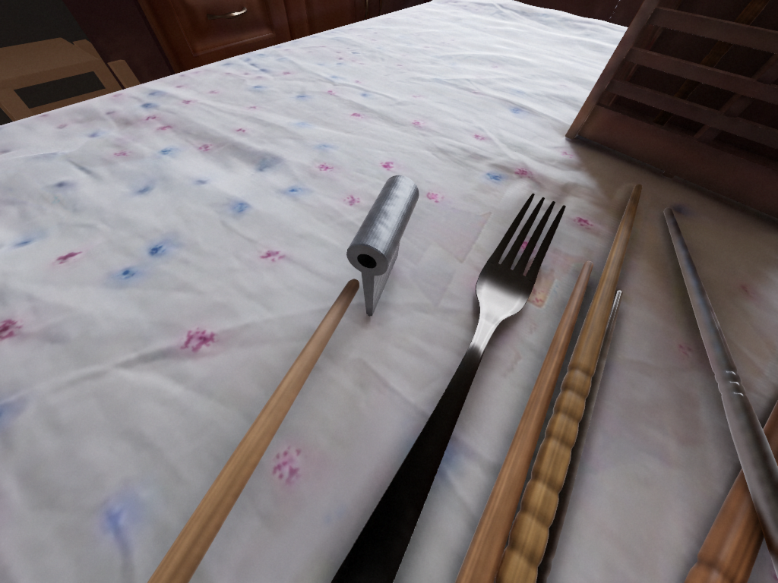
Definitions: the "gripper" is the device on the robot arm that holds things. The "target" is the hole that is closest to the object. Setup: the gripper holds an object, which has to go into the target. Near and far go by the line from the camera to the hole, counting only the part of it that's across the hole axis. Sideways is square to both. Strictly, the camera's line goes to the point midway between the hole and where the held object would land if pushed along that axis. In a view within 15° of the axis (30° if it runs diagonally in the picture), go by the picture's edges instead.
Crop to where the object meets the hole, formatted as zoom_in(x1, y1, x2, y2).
zoom_in(280, 230, 410, 360)
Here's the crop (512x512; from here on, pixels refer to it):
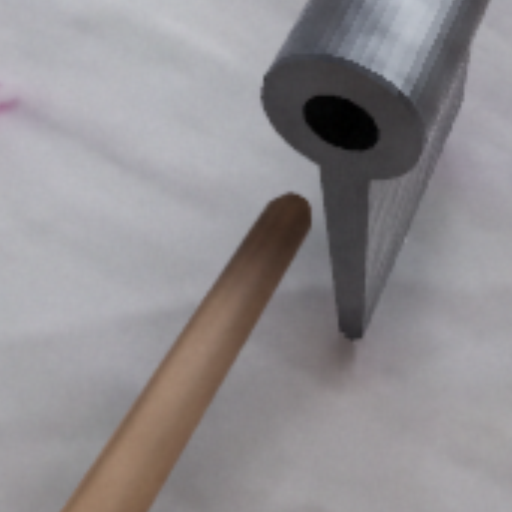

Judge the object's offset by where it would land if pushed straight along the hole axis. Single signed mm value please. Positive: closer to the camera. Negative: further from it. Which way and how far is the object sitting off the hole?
-4.9

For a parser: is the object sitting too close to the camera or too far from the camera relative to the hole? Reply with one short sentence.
It is too far from the camera.

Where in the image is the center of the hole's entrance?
(341, 123)

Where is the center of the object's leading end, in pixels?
(297, 202)

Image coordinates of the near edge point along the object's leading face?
(303, 191)

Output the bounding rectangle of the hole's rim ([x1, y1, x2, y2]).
[303, 94, 379, 151]

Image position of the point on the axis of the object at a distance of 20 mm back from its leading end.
(164, 416)

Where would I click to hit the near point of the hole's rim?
(352, 101)

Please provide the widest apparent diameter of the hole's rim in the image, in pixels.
82 px

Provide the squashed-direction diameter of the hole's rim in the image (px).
47 px

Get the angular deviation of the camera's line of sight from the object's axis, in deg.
61 deg

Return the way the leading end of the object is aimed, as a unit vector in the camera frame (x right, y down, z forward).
[0.39, -0.76, 0.52]

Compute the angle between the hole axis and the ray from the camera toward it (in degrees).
54 deg

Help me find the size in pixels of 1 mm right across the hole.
13.0

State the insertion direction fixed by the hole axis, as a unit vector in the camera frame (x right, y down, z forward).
[0.32, -0.79, 0.53]

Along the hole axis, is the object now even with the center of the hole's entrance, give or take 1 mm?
No

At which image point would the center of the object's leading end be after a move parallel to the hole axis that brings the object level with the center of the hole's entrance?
(322, 153)
